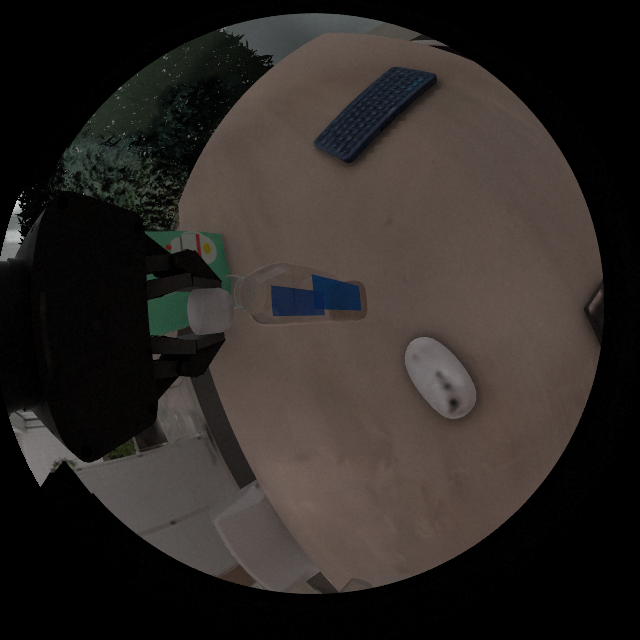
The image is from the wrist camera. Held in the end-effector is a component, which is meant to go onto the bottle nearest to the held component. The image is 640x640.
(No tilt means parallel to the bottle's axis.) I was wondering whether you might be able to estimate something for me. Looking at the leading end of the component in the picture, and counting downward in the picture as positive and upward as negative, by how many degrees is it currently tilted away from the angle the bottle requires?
-4.7°
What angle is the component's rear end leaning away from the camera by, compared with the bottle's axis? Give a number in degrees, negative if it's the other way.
+1.6
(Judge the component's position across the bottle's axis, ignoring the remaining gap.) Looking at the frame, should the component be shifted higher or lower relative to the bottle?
Higher
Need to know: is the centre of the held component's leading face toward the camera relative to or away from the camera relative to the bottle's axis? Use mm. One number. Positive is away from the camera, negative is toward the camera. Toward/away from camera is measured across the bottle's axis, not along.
-9
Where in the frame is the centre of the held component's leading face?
(224, 309)
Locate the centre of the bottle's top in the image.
(227, 291)
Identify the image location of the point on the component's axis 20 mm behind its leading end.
(199, 311)
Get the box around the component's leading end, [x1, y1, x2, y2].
[215, 289, 234, 329]
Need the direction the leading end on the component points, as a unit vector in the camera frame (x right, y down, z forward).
[0.60, -0.10, 0.79]
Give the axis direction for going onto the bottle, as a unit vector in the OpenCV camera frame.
[0.57, -0.02, 0.82]
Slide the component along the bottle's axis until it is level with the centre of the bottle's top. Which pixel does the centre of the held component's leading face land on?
(232, 309)
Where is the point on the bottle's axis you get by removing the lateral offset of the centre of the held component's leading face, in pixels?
(219, 290)
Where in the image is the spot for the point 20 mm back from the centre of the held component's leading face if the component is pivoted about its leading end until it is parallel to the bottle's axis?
(200, 309)
